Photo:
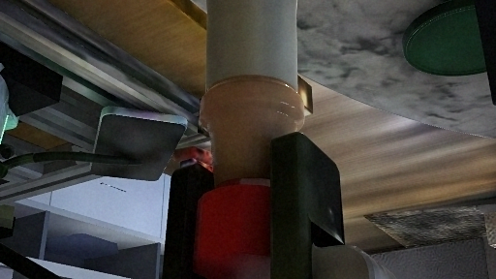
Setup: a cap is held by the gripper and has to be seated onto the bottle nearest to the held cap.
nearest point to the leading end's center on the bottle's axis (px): x=251, y=211
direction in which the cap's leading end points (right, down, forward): [0.03, -0.87, 0.50]
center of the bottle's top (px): x=251, y=190
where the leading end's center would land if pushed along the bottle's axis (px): x=249, y=184

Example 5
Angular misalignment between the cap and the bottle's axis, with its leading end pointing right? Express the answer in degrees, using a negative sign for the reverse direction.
1
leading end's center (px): x=249, y=206
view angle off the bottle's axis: 72°
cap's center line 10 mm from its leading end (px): x=248, y=248
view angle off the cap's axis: 66°

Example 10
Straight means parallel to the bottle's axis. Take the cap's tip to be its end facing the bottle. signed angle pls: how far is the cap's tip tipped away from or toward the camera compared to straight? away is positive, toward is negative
+7°

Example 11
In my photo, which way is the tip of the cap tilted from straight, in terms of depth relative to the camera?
Away from the camera
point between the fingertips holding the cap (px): x=256, y=166

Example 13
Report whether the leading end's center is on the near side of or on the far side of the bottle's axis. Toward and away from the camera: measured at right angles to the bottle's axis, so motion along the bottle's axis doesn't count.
near side

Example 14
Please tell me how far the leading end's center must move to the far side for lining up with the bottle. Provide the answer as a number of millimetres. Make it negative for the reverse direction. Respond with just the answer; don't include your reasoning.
3.9
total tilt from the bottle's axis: 7°
